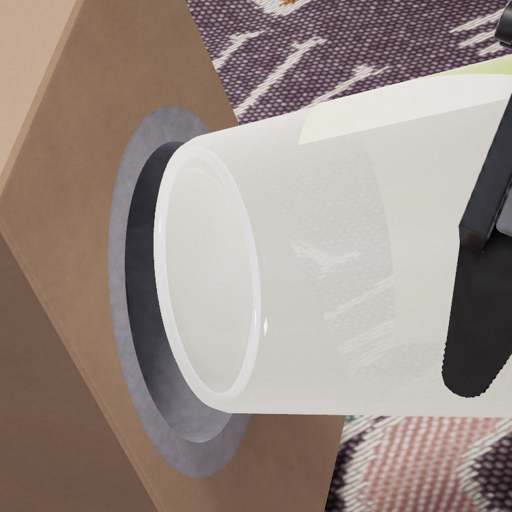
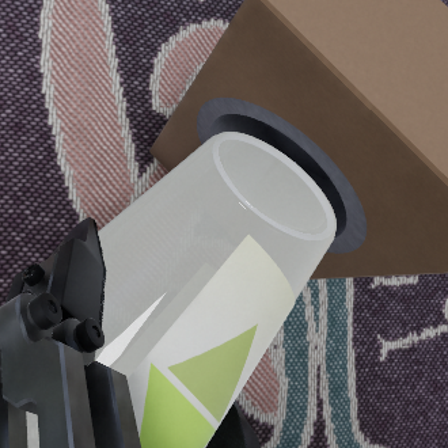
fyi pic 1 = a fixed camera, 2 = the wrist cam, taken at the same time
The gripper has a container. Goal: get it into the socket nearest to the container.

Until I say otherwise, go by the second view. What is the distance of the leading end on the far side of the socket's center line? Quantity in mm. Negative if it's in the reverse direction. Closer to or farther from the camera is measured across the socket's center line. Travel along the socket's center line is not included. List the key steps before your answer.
The second view: leading end at (269, 182), socket at (272, 178)
The first view: leading end at (201, 280), socket at (191, 291)
Let g be the gap along the axis, d the offset away from the second view's camera, and s the offset to the right in the second view
s ≈ 0.3 mm
In the second view it looks 1.7 mm out along the axis: 0.9 g + 0.43 d = 1.7
In the first view it looks -2.1 mm across the axis (down is positive): 0.62 d - 0.79 s = -2.1
Solving: g = 3.3 mm, d = -3.0 mm
So: -3.0
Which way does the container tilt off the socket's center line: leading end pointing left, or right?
left
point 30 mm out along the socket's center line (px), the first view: (331, 278)
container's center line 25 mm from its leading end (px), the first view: (319, 264)
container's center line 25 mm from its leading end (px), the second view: (227, 233)
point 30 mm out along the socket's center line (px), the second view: (219, 235)
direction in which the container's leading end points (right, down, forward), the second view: [0.66, -0.69, 0.31]
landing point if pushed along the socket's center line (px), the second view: (275, 176)
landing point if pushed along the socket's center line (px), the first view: (186, 281)
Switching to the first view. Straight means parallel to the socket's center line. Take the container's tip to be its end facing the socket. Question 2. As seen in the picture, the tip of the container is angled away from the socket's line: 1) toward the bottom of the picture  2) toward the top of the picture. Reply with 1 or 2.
1
